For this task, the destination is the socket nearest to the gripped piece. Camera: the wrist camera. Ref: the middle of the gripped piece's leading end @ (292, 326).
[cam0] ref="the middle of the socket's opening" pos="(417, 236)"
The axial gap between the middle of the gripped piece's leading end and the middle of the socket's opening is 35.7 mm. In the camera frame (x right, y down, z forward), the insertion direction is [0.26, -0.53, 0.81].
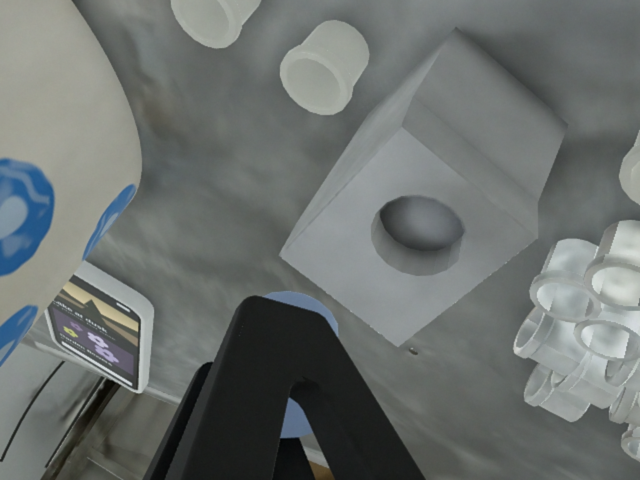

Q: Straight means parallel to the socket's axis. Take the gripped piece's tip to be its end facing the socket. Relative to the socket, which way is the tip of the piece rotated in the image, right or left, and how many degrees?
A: Left, 6.2 degrees

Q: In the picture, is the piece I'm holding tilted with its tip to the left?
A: Yes
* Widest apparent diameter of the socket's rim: 97 px
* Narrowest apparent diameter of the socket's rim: 79 px
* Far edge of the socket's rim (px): (402, 272)
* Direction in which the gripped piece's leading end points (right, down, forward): [0.15, -0.57, 0.81]
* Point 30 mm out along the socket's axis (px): (394, 324)
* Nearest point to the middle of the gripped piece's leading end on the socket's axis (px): (389, 344)
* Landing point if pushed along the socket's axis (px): (339, 224)
